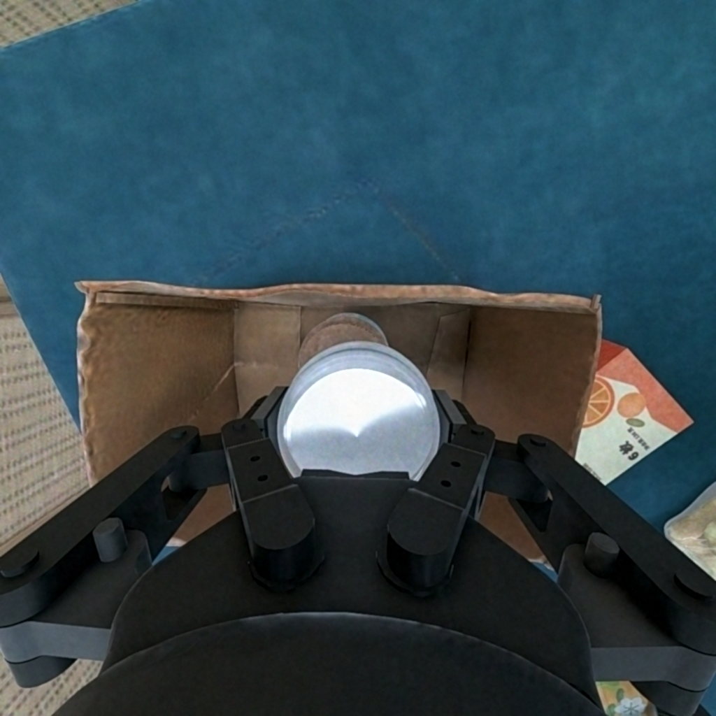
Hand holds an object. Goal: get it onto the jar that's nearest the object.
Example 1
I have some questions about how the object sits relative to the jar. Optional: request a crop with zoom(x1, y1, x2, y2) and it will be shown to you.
zoom(260, 250, 510, 500)
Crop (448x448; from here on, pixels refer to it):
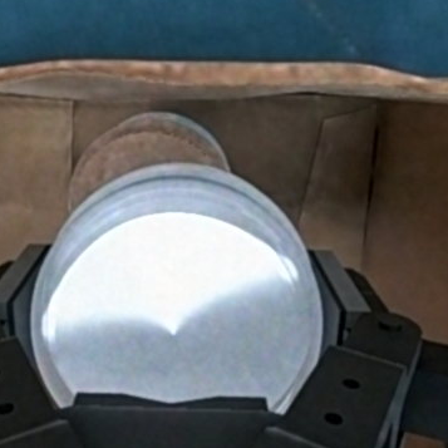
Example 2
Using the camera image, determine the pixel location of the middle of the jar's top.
(149, 212)
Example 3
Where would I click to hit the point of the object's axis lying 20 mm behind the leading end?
(177, 309)
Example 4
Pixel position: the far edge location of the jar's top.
(135, 286)
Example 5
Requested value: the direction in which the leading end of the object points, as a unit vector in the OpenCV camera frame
[0.03, -0.09, 0.99]
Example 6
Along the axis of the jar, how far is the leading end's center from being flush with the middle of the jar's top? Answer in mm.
Can't tell exactly when looking along the axis: probably 47 to 69 mm. A look from the side would help.
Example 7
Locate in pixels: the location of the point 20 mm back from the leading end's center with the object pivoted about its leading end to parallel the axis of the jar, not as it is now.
(176, 318)
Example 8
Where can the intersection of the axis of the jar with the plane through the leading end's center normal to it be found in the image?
(132, 262)
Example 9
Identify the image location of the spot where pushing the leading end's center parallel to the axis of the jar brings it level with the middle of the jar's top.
(183, 231)
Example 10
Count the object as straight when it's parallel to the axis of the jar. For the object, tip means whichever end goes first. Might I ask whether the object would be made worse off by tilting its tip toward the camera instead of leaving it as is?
No
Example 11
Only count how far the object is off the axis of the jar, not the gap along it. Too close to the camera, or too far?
Too far.
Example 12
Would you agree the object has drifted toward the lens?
No
